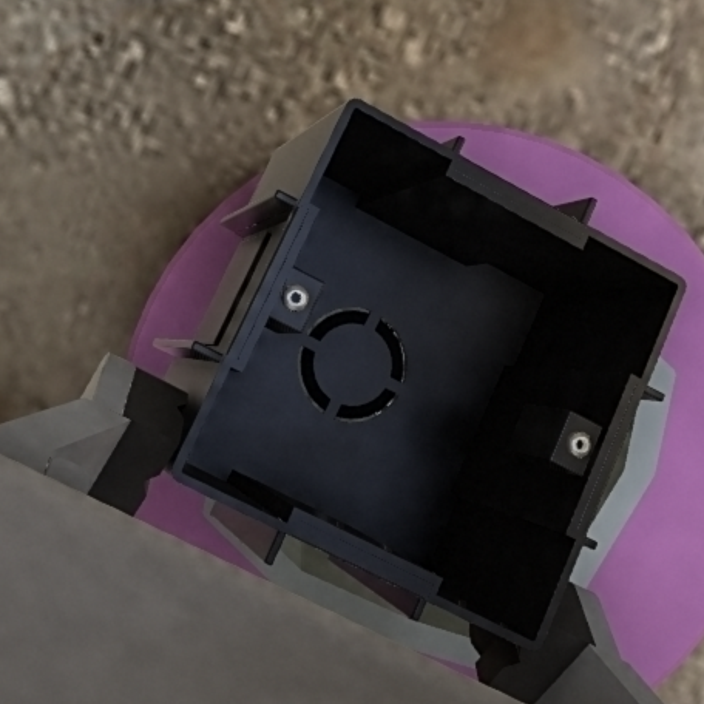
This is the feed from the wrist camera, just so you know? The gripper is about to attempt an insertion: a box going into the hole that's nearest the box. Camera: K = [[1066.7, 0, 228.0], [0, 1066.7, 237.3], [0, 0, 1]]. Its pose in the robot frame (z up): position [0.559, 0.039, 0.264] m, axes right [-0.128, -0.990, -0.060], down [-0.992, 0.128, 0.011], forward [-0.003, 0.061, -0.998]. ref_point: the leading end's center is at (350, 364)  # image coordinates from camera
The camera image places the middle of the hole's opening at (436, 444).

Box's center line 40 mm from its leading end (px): (430, 371)
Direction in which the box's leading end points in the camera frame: [-0.20, 0.09, 0.98]
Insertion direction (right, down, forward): [0.06, -0.01, 1.00]
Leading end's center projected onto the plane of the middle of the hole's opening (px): (345, 351)
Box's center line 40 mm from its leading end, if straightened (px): (364, 397)

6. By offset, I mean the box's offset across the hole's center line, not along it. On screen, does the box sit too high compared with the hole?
Yes

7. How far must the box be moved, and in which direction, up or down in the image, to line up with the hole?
20.0 mm down

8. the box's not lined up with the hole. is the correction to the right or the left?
to the right

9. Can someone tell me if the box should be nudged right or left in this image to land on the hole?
It should be nudged right.

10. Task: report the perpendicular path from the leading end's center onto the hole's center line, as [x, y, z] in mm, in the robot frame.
[-22.3, -16.8, 0.0]

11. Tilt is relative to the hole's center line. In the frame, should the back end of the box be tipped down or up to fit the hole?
down

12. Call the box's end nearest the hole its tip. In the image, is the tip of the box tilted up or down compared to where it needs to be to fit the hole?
down

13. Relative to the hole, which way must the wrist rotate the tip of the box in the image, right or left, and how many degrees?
Right, 15 degrees

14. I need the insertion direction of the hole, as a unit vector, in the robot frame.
[0.00, 0.00, -1.00]
